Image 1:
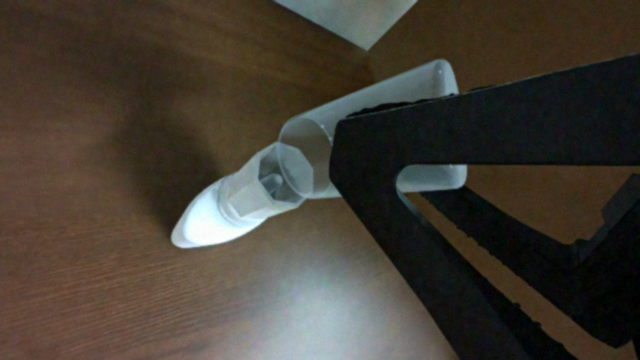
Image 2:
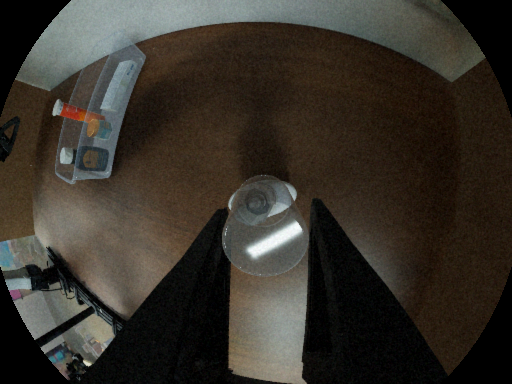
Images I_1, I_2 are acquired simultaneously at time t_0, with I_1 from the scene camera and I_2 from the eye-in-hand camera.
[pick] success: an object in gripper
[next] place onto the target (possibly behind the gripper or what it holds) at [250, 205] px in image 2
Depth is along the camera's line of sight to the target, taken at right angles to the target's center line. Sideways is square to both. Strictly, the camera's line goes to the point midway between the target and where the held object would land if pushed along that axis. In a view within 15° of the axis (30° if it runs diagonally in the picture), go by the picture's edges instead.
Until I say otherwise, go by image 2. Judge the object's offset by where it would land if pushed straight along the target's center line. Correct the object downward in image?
Yes
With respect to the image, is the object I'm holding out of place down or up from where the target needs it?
up
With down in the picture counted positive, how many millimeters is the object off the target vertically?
-3 mm
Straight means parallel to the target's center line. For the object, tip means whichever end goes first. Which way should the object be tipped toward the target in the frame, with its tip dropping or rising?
dropping
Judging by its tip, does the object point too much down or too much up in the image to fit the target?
up
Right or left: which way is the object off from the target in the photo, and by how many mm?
Right, 9 mm
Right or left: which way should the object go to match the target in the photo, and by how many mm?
Left, 9 mm
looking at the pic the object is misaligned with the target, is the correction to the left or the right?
to the left
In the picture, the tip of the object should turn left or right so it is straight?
right
